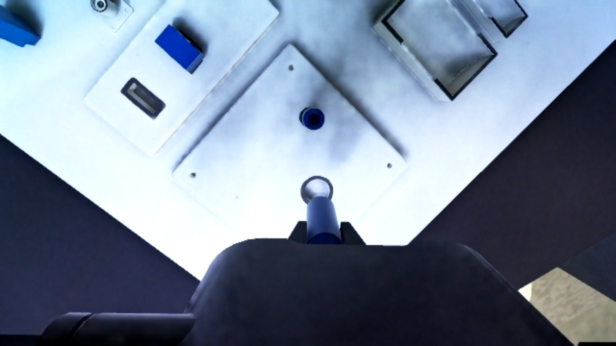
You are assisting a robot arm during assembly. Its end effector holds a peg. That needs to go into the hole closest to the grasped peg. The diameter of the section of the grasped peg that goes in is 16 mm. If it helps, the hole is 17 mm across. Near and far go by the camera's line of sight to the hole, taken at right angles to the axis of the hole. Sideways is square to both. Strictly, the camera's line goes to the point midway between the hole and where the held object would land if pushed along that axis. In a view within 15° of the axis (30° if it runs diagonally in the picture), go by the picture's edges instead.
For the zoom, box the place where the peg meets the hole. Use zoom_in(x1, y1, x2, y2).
zoom_in(270, 150, 380, 260)
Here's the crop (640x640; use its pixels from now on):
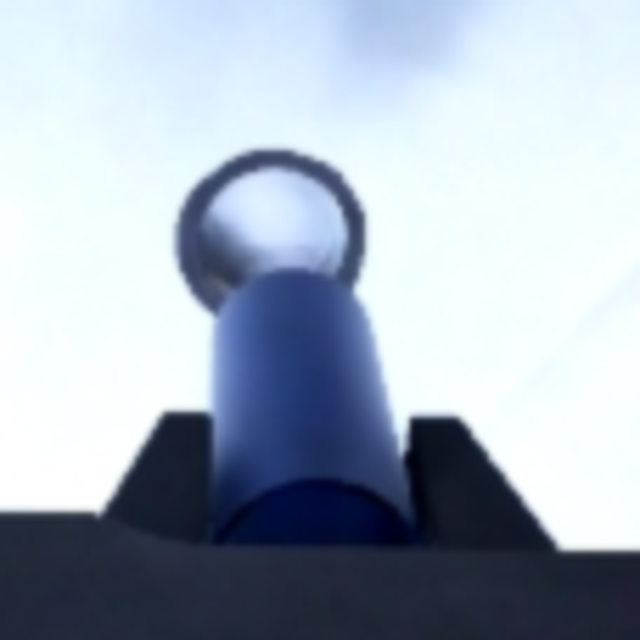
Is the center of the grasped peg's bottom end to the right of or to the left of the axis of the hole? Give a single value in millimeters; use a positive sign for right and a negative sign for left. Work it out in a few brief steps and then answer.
Leading end at (292, 344), hole at (273, 241)
Gap along the axis ≈ 35.1 mm
Pushed straight in, it lands at (247, 244)
Its miss has a component of 24.6 px left
Scale that way ≈ 8.79 px/mm
Offset = 24.6 / 8.79 = 2.8 mm
Answer: -2.8
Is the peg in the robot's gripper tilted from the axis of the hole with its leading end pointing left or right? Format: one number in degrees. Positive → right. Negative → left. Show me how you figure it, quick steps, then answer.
Leading end at (292, 344)
30 mm back along its center line: (303, 471)
If it were straight, that would be at (346, 462)
The difference has a component of 41.9 px left
At about 12.14 px/mm, that's 41.9 / 12.14 = 3.5 mm
Its back end leans asin(3.5 / 30) = 7° that way, so its leading end points right
Answer: 7
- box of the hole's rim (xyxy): [198, 169, 346, 312]
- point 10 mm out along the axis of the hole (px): (285, 266)
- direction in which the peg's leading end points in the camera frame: [0.00, -0.25, 0.97]
